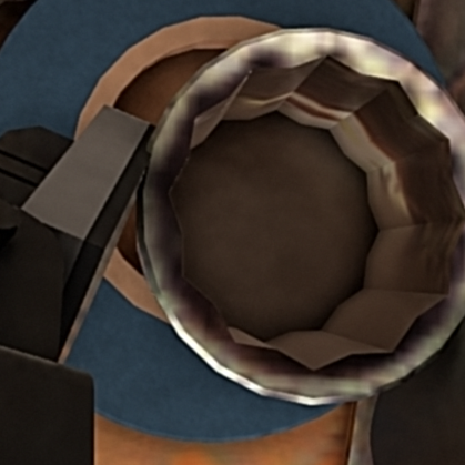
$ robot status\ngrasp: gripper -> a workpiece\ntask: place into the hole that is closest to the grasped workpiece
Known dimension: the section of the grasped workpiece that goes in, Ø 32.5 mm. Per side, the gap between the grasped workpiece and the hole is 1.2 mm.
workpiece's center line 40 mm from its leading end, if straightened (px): (345, 248)
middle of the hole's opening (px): (226, 169)
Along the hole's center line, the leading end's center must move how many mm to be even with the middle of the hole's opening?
Hard to tell from nearly end-on: roughly 0 to 8 mm. A look from the side would settle it.
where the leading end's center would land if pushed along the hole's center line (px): (254, 224)
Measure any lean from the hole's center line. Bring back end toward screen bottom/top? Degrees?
Toward screen bottom, 6°
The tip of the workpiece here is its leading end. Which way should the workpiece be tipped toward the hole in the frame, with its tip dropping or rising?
rising
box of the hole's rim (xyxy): [94, 39, 351, 306]
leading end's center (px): (260, 225)
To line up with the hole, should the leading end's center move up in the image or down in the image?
up
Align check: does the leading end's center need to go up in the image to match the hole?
yes
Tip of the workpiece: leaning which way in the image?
Right
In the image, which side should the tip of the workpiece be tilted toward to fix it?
Left
